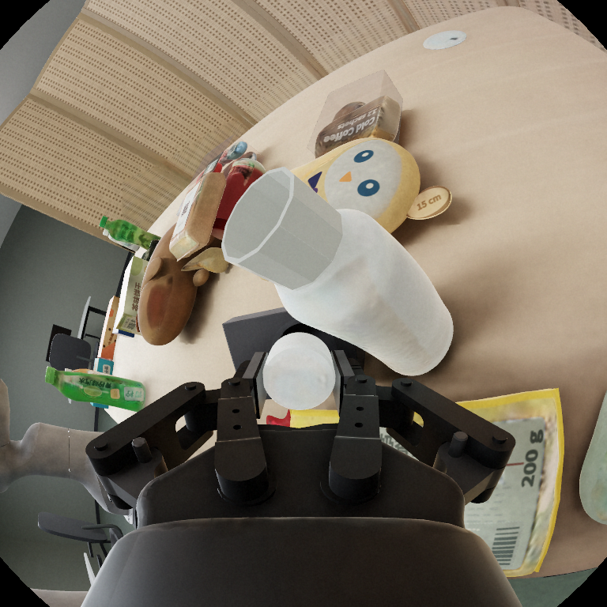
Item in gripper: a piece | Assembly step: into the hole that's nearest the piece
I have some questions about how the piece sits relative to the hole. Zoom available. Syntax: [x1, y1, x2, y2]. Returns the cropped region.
[250, 290, 360, 400]
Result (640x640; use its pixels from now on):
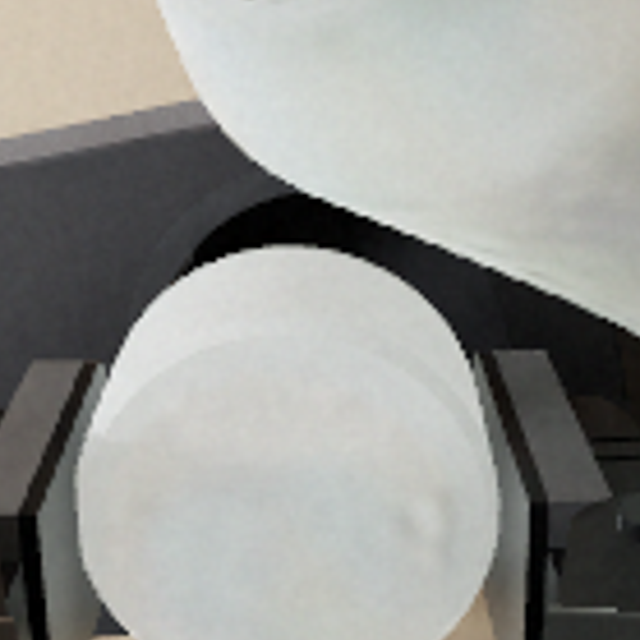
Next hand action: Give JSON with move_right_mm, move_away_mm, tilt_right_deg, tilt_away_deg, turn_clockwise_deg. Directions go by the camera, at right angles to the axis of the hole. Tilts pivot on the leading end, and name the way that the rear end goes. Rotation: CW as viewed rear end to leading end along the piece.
{"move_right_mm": 1.9, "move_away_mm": -2.6, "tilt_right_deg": -6, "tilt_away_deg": 2, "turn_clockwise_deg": 0}
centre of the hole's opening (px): x=331, y=365
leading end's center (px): x=292, y=420
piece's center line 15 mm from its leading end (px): x=288, y=480
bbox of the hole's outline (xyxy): [155, 191, 509, 526]
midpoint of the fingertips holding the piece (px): x=289, y=471
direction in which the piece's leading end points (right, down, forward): [0.02, -0.17, 0.99]
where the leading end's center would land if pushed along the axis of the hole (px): x=306, y=380
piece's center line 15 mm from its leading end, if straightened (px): x=271, y=479
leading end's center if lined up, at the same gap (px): x=318, y=403
